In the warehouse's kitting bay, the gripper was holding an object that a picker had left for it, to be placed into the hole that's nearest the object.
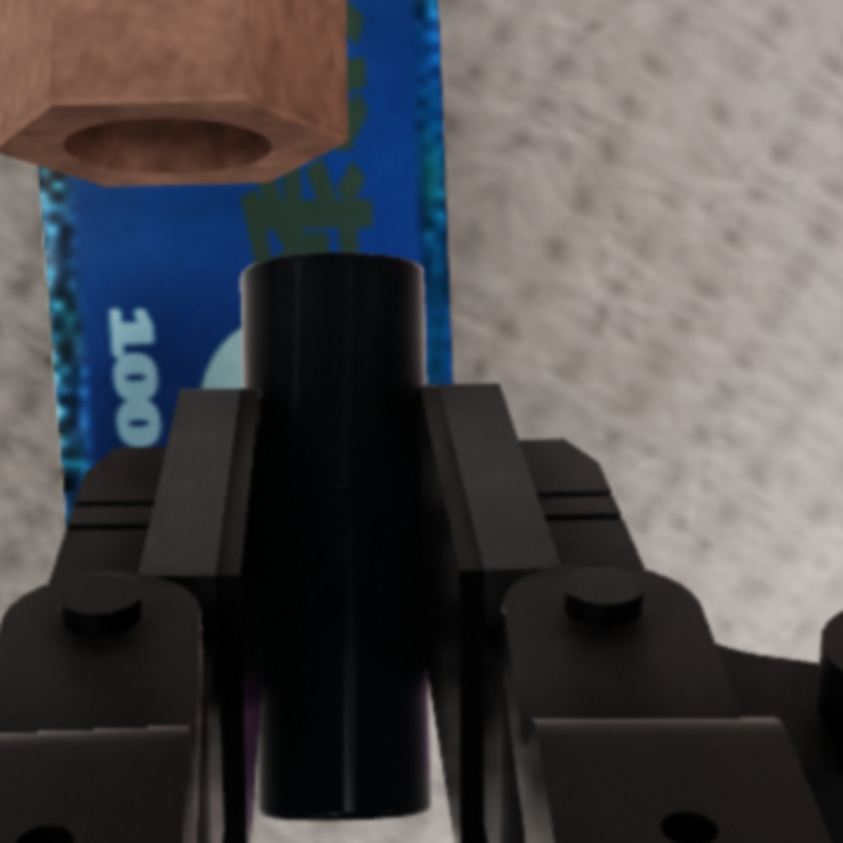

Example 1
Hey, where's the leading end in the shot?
[332, 270]
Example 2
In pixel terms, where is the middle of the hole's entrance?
[168, 147]
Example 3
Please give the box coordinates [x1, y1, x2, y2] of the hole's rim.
[64, 118, 272, 173]
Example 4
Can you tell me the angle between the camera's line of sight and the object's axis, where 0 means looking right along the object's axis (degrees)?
79°
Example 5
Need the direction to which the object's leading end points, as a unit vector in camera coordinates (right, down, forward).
[-0.02, -0.95, 0.30]
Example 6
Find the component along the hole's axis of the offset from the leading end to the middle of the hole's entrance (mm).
14 mm
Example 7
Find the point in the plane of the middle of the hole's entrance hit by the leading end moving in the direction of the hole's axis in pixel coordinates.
[330, 114]
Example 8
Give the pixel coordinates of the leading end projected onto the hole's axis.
[165, 295]
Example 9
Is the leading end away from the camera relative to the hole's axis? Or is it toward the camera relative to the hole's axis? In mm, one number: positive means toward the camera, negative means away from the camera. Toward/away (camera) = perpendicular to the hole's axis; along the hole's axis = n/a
11
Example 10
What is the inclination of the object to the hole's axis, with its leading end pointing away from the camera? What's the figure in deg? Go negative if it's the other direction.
-1
